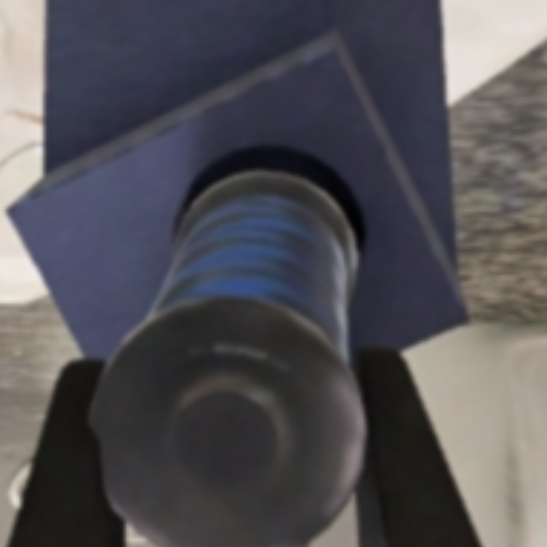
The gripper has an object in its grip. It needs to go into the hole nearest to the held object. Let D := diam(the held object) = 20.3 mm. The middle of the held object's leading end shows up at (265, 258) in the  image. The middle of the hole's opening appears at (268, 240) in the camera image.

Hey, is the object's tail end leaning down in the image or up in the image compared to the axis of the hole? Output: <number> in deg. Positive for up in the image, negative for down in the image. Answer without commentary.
+1

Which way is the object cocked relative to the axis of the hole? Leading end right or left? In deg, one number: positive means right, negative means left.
-1

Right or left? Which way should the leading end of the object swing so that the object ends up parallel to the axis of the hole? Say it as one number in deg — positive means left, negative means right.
-1

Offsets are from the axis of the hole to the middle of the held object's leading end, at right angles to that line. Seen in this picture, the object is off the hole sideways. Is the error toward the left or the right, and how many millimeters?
Toward the right, 0.6 mm

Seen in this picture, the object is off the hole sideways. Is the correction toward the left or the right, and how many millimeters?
Toward the left, 0.6 mm

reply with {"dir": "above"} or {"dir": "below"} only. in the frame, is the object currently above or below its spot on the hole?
{"dir": "above"}

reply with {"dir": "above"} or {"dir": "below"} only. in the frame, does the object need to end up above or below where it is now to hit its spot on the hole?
{"dir": "below"}
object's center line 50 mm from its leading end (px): (232, 405)
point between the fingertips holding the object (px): (232, 377)
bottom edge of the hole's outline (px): (267, 333)
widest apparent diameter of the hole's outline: 195 px
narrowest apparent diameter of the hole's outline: 187 px
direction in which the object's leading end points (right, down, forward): [0.11, -0.20, 0.97]
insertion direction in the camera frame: [0.12, -0.22, 0.97]

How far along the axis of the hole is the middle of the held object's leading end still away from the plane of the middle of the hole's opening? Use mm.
Hard to tell from nearly end-on: probably 9 to 27 mm. A side view would settle it.
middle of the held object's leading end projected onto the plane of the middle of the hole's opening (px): (274, 224)
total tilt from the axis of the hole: 1°
